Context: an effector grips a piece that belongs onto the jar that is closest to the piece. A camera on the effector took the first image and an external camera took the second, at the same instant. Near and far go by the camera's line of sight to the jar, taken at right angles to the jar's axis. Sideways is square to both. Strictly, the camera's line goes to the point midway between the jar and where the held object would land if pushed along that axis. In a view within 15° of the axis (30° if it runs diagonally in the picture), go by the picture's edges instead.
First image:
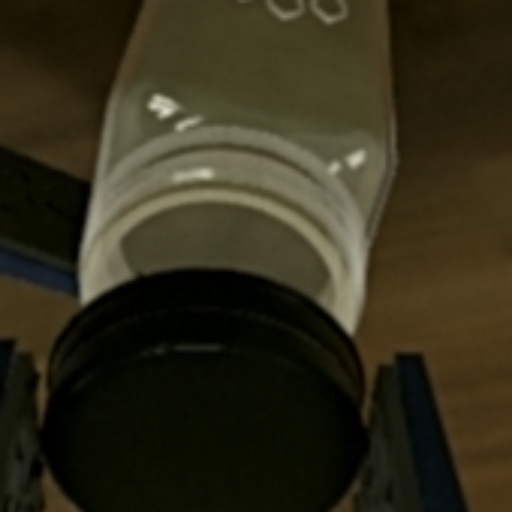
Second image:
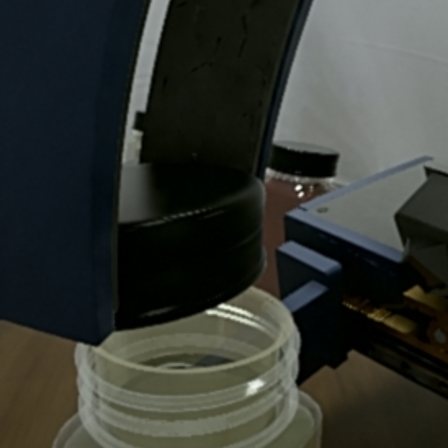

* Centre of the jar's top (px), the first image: (217, 307)
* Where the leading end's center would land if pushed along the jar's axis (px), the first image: (210, 361)
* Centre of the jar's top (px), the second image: (187, 315)

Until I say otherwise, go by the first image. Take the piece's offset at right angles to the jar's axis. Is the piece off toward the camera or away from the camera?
away from the camera
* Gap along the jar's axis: 5.4 mm
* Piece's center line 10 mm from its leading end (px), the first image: (203, 444)
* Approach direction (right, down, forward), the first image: [0.06, -0.60, 0.80]
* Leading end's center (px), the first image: (206, 387)
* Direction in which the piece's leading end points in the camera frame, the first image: [0.00, -0.67, 0.74]
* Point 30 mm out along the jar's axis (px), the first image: (192, 468)
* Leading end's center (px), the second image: (143, 270)

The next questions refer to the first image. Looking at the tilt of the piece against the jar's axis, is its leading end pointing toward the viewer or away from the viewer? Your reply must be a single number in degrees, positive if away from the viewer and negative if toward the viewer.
-5

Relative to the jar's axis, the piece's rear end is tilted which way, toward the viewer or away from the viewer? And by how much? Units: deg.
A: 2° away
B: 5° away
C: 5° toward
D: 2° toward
B
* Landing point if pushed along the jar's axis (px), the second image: (142, 304)
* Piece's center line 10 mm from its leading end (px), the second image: (140, 205)
